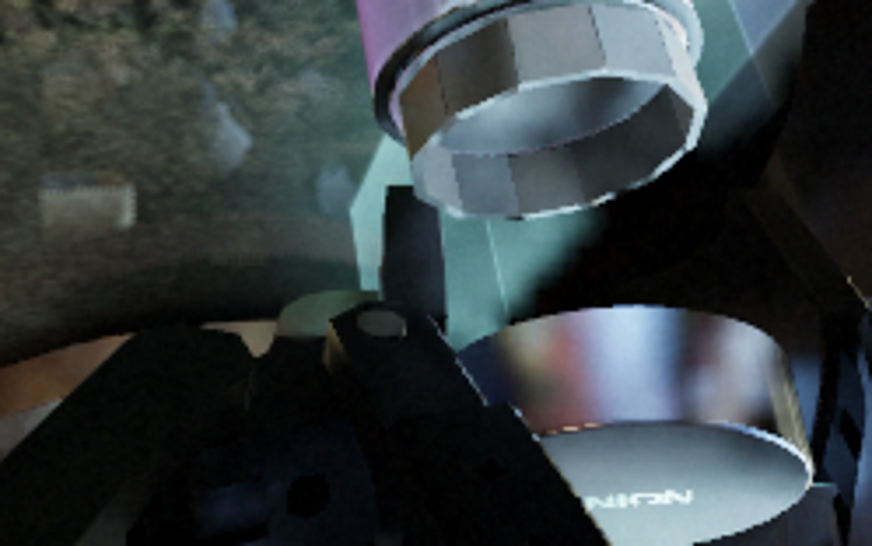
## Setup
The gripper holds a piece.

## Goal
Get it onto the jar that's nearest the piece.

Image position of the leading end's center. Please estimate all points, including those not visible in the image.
[607, 389]
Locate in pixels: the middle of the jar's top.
[558, 152]
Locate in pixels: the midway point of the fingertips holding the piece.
[569, 250]
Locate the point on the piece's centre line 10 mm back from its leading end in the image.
[617, 474]
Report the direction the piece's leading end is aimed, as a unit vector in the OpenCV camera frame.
[-0.03, -0.74, 0.68]
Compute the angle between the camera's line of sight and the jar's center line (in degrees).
64
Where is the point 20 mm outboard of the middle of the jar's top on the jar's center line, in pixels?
[599, 308]
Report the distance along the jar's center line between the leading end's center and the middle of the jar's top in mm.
25 mm
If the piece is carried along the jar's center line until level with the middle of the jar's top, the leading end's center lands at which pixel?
[558, 201]
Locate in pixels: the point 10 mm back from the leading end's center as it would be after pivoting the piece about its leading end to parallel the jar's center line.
[629, 475]
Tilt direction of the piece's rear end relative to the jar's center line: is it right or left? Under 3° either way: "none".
left
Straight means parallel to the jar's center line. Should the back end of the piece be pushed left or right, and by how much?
Right, 7°
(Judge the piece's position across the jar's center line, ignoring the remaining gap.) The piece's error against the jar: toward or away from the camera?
Away
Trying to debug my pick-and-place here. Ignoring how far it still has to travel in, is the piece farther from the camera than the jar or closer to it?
Farther
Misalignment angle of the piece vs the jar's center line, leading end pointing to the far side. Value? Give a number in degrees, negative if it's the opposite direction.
+8
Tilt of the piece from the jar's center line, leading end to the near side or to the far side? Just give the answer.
far side
